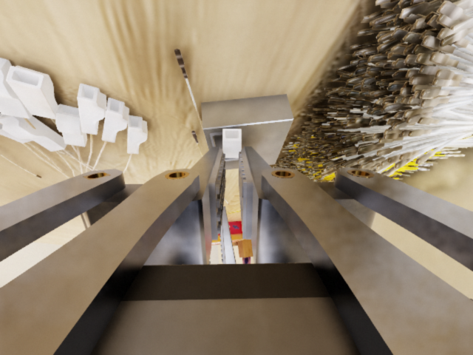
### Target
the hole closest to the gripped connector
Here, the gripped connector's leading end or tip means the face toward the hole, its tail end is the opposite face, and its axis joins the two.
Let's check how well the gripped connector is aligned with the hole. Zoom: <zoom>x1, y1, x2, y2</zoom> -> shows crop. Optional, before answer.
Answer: <zoom>190, 70, 300, 180</zoom>
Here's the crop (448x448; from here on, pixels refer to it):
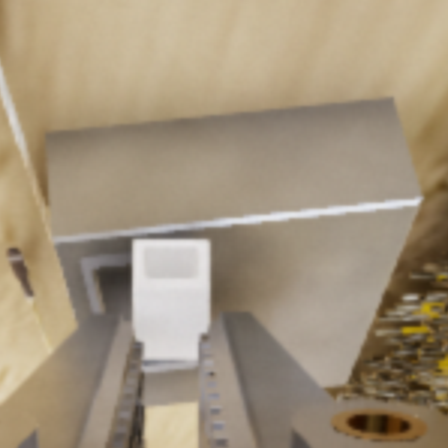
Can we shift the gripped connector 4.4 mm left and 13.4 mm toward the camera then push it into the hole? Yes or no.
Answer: No. That move goes the wrong way. Swing the gripped connector's tail end 6 deg right and 8 deg toward the camera, pivoting on its leading end. Move the gripped connector 4.4 mm left and 13.4 mm away from the camera. Then guide it straight in.
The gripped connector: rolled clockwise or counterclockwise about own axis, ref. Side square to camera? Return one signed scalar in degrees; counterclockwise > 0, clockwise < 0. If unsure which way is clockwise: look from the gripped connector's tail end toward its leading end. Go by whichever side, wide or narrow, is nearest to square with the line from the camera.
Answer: 0
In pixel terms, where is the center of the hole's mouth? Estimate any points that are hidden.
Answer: (146, 320)
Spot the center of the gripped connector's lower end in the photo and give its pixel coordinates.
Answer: (170, 284)
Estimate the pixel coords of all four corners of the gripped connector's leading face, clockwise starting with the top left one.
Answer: (132, 237), (209, 238), (201, 320), (140, 320)
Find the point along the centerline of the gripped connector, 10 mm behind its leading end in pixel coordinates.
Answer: (171, 349)
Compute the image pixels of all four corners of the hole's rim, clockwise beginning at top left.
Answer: (90, 268), (188, 258), (190, 360), (113, 369)
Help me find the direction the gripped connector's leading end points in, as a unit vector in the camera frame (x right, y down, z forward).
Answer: [-0.01, -0.97, 0.24]
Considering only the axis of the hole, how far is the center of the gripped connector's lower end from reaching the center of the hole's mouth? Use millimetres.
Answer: 2.6 mm
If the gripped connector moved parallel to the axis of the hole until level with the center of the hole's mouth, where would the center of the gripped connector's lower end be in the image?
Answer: (168, 268)
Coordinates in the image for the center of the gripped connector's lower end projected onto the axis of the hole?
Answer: (148, 334)
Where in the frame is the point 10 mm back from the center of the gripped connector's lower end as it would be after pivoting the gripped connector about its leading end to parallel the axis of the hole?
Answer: (178, 344)
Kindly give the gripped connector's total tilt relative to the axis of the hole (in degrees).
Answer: 10
